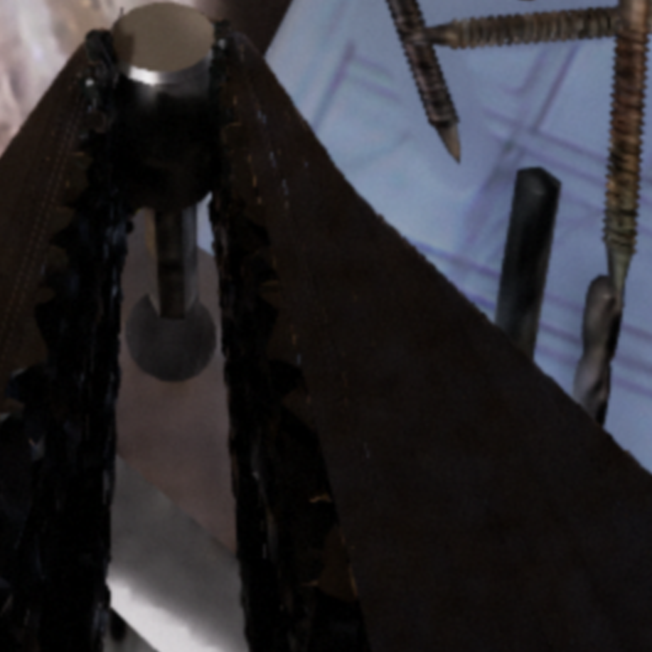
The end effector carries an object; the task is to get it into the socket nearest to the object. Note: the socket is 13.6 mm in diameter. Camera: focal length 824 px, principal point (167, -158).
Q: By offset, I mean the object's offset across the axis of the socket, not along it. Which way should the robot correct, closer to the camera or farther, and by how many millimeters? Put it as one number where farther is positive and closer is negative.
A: +3.4 mm

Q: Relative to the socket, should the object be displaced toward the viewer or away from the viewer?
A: Away from the viewer

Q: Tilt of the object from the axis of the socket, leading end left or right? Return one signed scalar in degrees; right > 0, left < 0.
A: 7

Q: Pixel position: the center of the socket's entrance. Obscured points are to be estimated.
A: (170, 333)

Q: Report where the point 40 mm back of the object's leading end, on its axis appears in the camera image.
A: (165, 82)

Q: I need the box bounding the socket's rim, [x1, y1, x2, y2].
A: [124, 288, 216, 382]

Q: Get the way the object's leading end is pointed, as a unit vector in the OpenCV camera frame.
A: [0.03, 0.87, 0.48]

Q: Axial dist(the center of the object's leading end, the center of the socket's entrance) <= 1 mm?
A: No

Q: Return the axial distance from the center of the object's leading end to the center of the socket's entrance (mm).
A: 13.2 mm

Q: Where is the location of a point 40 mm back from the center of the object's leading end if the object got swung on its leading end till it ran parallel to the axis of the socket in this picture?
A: (211, 86)

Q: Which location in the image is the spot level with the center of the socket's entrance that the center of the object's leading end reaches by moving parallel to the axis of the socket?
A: (164, 356)
